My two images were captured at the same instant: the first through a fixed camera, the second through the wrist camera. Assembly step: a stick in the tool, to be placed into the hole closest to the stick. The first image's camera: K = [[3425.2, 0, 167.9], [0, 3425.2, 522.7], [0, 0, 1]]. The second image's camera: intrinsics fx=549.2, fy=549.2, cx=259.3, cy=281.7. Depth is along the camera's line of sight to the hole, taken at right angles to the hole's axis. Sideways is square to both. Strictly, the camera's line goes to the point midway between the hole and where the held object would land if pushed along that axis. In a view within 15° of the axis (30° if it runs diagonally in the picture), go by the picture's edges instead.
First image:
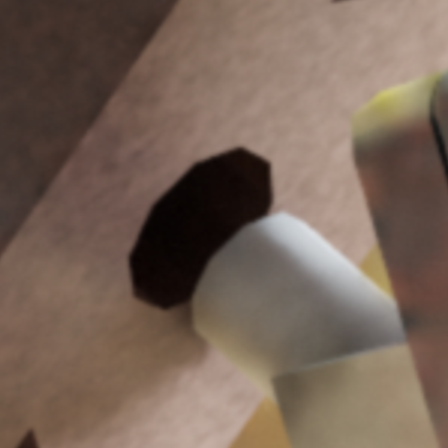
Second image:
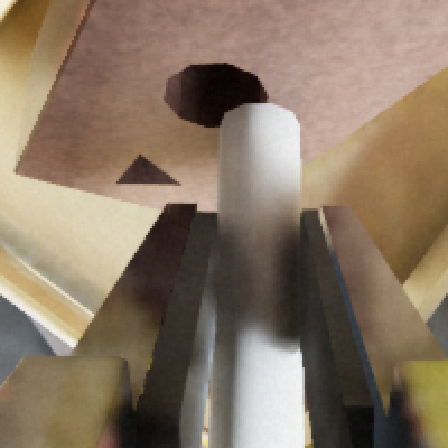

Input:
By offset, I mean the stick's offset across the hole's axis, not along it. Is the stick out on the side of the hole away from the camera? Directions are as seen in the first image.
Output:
Yes

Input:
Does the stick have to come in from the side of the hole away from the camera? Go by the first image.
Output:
Yes

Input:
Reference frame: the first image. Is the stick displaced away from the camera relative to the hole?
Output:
Yes
